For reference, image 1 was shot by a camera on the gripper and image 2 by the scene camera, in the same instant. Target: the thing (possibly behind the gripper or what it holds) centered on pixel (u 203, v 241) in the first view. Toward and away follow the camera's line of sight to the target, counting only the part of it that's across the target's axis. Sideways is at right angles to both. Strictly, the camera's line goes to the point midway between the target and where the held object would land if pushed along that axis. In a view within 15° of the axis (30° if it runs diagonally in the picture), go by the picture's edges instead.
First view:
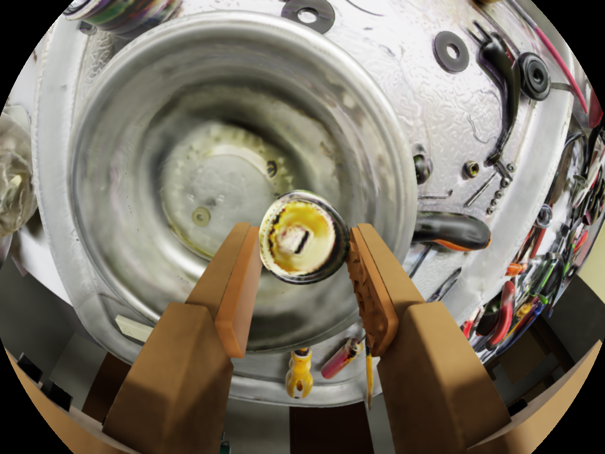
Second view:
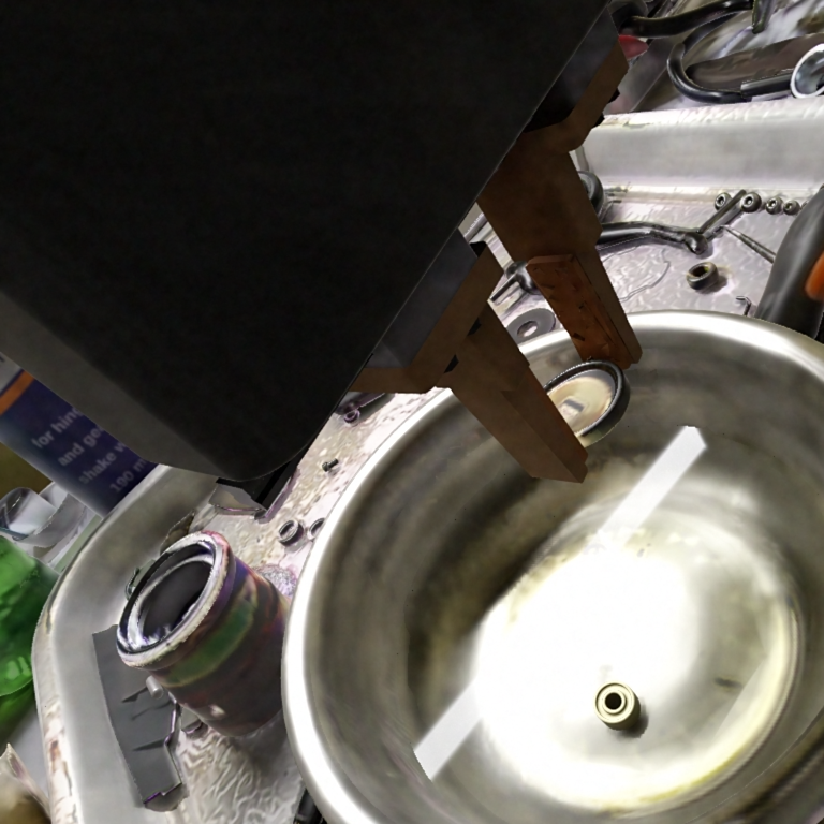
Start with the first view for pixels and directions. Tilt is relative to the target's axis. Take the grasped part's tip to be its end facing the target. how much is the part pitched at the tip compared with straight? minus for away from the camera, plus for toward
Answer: -7°
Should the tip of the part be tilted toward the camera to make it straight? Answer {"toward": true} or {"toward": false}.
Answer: {"toward": true}
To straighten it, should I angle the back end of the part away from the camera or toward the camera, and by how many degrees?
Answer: Away from the camera, 7 degrees
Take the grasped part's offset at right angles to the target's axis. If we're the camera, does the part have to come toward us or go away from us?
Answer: away from us
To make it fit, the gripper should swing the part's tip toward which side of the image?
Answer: Left
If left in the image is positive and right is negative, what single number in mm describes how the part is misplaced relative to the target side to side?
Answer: -29 mm
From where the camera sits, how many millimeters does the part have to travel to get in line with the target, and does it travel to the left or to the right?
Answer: 29 mm, to the left
